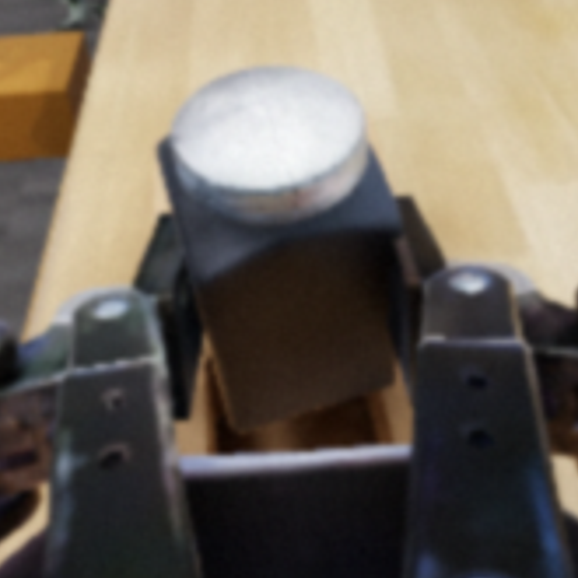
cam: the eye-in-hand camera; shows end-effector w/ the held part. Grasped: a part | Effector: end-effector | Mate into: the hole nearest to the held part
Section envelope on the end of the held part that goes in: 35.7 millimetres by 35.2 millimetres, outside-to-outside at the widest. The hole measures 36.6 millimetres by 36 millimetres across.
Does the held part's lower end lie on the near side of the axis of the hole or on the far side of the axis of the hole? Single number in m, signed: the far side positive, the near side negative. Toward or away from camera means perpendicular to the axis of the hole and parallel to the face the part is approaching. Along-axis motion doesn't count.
0.0179
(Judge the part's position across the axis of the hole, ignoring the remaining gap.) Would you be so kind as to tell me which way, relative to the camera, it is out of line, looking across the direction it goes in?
Away from the camera
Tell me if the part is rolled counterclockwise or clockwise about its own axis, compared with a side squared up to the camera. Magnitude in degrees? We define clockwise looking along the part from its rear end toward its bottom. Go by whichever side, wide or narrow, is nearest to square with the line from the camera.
counterclockwise, 13 degrees
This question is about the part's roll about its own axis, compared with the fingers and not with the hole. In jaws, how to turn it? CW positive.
+15°
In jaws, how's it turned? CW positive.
-15°
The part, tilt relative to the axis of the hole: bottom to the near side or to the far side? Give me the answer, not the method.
far side
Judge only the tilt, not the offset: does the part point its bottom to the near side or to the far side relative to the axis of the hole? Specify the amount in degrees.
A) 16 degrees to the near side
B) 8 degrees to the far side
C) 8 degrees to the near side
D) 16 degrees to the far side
B
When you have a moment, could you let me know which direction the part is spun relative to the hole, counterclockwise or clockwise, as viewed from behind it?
Counterclockwise
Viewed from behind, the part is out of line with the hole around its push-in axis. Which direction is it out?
Counterclockwise
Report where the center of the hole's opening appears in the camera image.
(296, 421)
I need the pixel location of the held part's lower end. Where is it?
(291, 337)
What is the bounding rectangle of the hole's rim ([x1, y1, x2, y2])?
[203, 338, 407, 519]
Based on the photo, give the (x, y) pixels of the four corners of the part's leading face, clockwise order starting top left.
(193, 295), (339, 252), (400, 385), (233, 438)
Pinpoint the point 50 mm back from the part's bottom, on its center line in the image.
(277, 186)
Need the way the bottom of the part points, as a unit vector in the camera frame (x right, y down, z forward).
[0.09, 0.71, 0.70]
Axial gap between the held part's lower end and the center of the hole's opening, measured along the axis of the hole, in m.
0.0035 m
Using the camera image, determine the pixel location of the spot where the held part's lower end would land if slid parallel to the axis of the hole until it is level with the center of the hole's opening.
(291, 348)
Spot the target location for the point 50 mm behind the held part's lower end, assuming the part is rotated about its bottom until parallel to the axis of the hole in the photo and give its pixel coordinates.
(277, 159)
